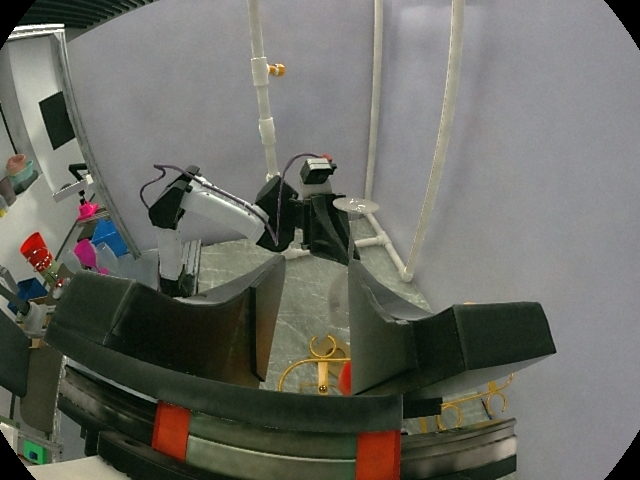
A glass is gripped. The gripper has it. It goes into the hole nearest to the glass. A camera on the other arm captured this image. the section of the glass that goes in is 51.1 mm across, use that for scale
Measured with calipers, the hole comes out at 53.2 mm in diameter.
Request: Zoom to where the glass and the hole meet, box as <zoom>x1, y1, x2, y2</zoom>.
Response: <zoom>230, 220, 460, 450</zoom>
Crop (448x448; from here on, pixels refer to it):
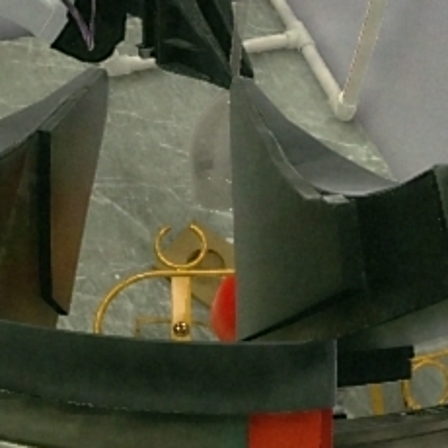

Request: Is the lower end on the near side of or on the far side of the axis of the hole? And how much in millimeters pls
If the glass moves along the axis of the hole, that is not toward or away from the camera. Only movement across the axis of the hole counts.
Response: Can't tell exactly from this view: somewhere between 24 mm to the near side and 12 mm to the near side. A closer look or another angle would help.

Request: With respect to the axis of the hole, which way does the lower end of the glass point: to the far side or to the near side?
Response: Near side

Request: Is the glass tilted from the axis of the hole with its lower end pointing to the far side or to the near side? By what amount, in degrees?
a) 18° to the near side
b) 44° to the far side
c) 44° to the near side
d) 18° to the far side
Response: a

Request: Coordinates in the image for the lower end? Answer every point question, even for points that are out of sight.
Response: (216, 194)

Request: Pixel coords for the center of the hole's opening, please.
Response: (205, 266)

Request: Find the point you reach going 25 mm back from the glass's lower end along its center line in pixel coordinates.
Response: (219, 174)

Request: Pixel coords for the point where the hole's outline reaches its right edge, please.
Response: (225, 268)

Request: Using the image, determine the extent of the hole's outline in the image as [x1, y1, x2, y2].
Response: [184, 248, 225, 284]

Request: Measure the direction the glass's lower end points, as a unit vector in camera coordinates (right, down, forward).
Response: [-0.07, 0.90, 0.42]

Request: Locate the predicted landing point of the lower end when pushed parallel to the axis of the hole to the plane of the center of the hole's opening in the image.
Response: (203, 275)

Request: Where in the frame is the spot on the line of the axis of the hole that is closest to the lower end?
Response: (217, 182)
